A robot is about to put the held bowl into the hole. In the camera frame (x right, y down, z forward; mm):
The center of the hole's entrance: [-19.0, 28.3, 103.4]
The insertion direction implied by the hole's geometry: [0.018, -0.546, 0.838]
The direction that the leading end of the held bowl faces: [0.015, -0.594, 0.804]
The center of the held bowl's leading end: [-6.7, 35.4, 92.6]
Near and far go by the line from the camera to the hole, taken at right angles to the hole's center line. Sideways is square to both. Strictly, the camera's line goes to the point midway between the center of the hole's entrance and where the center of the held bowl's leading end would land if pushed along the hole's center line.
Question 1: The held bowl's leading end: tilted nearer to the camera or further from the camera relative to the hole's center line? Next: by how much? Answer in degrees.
3° nearer
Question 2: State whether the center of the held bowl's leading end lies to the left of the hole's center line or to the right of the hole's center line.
Right
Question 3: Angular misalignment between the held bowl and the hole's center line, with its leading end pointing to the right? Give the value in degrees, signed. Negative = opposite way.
-1
